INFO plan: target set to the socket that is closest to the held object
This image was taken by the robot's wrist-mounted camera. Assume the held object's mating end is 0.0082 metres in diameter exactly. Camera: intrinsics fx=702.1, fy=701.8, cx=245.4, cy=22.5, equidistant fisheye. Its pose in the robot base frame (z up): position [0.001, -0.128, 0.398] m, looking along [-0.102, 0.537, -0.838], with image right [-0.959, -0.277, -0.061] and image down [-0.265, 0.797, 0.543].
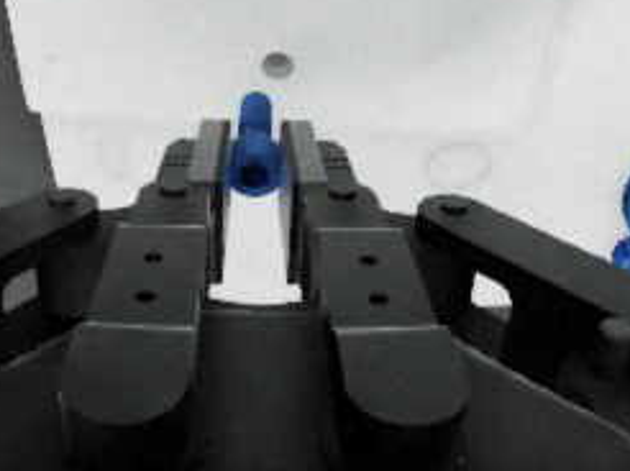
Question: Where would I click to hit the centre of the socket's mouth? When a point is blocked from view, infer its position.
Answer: [278, 66]
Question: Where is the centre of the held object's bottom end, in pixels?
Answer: [256, 105]
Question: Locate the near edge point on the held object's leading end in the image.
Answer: [256, 91]
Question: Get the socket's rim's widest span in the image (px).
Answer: 33
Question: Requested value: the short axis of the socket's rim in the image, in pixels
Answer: 26
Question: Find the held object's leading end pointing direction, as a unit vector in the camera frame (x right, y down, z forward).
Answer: [0.03, -0.45, 0.89]
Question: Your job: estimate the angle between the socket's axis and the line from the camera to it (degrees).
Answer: 36
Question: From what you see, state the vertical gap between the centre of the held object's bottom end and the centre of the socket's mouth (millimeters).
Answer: 16.8
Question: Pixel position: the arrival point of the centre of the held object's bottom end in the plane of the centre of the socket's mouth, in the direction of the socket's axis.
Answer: [259, 65]
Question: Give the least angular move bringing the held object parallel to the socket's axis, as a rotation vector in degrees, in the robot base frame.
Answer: [-6, 0, 0]
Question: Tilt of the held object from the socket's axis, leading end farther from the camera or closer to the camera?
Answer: farther
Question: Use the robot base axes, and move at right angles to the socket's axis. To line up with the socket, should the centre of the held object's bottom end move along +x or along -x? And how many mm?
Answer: 5.0 mm -x
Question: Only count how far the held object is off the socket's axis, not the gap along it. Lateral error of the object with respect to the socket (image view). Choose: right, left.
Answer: Left
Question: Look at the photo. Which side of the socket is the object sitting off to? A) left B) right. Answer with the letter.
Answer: A
